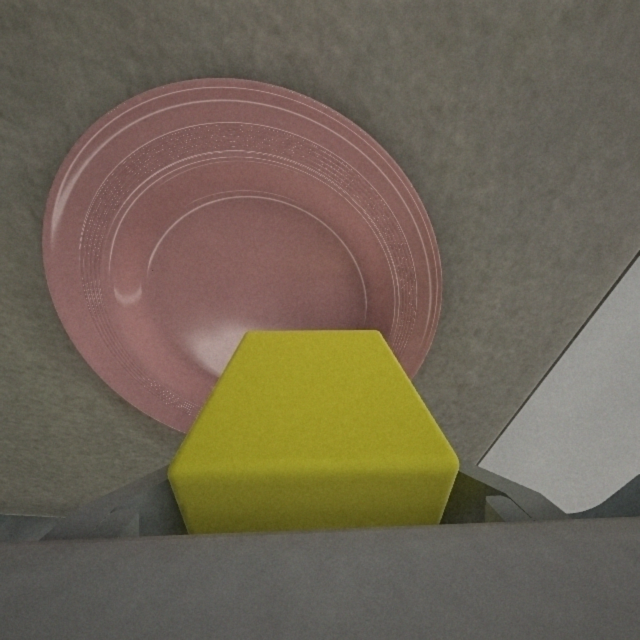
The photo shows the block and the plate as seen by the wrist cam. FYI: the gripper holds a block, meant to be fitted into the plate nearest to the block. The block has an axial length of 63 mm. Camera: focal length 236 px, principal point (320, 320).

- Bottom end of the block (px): (313, 384)
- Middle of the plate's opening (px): (254, 327)
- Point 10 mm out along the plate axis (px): (250, 336)
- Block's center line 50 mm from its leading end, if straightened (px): (314, 500)
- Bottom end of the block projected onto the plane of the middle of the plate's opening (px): (312, 356)
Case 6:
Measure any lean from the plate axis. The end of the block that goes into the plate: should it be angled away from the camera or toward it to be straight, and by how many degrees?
Toward the camera, 3.3°
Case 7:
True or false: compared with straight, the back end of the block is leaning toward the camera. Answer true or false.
true
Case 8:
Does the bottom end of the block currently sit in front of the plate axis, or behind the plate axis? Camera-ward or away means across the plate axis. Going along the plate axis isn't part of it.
Behind
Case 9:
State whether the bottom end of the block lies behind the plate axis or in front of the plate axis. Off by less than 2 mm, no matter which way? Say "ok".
Behind
